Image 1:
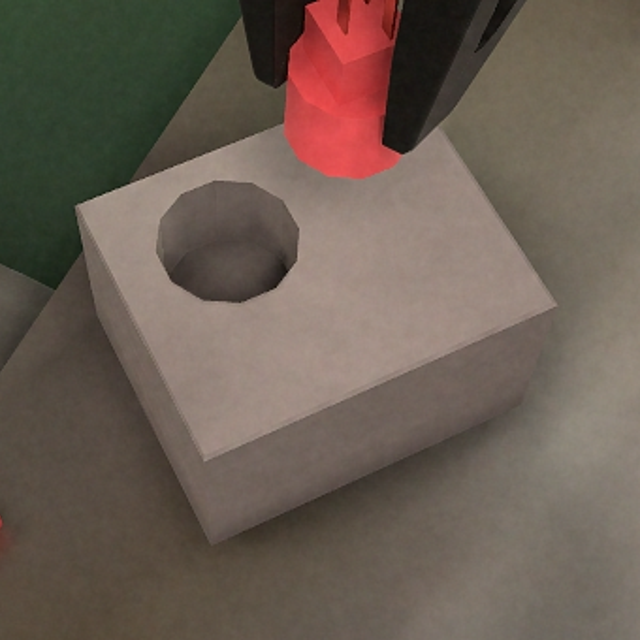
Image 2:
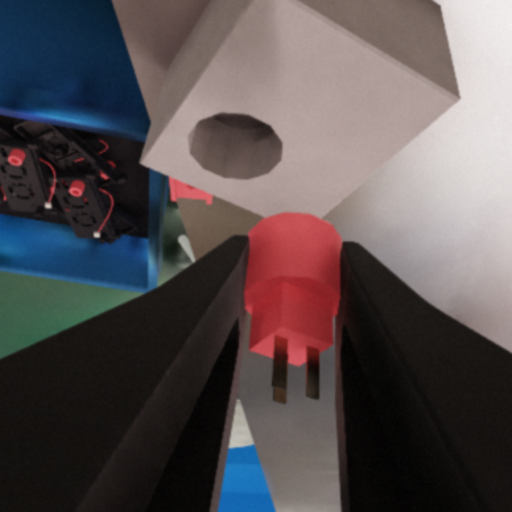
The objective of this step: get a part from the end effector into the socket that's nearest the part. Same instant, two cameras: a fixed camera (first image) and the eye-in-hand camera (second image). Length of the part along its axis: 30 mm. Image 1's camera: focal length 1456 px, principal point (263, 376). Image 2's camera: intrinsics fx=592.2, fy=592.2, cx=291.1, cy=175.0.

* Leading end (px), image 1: (348, 128)
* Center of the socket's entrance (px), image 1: (227, 240)
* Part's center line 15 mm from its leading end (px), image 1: (356, 56)
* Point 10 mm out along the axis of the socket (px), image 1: (226, 204)
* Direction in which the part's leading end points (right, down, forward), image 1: [-0.02, 0.45, 0.90]
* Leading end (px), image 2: (294, 238)
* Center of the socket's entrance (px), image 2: (235, 148)
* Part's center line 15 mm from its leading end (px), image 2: (291, 311)
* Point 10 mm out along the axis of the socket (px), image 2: (230, 181)
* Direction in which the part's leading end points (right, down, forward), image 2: [0.03, -0.74, 0.67]
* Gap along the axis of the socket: 30 mm
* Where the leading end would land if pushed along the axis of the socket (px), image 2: (300, 126)
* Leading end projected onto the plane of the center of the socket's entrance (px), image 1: (337, 247)
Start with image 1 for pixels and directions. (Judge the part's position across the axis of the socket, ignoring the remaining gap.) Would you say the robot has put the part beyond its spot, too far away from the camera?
No
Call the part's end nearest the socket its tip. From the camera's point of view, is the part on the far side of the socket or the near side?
The near side
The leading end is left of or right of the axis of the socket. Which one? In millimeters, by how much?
17 mm right
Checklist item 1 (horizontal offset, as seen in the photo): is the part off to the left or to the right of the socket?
Right
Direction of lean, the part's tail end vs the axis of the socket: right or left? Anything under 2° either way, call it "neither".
neither
